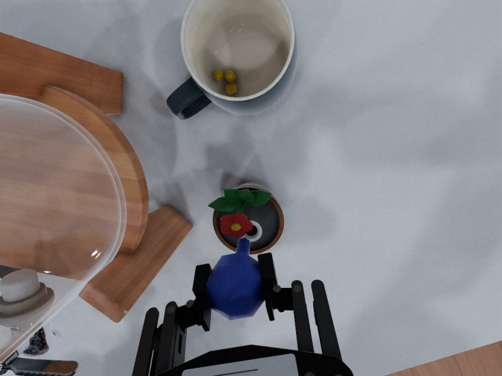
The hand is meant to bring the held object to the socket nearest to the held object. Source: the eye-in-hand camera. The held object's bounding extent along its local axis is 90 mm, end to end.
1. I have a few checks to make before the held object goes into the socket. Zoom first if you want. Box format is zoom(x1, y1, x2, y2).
zoom(200, 190, 300, 290)
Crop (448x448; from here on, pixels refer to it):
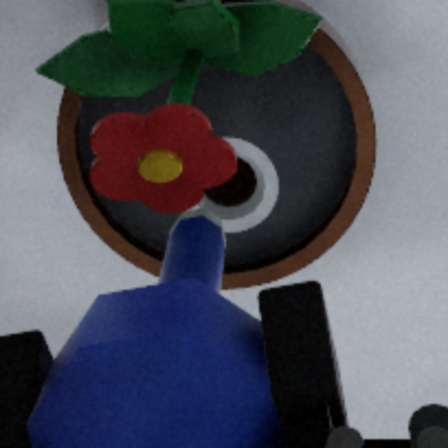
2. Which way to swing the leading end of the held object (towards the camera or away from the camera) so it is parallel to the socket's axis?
Towards
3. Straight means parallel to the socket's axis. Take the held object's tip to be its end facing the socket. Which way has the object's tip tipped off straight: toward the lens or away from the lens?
Away from the lens, by 7°.
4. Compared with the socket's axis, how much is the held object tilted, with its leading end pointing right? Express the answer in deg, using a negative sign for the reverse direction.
-1
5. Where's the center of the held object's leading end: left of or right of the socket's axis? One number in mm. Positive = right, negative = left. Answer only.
-3.8
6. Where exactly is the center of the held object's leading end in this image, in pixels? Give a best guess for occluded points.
[199, 229]
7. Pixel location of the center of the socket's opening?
[227, 185]
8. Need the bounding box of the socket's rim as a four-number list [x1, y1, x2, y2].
[192, 152, 262, 217]
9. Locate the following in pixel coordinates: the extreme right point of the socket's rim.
[262, 192]
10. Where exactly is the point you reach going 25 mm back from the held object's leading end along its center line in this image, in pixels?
[190, 279]
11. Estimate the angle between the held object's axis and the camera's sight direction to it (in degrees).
20
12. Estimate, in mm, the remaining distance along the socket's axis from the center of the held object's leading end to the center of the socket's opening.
23.0 mm
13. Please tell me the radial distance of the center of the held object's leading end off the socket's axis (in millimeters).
3.8
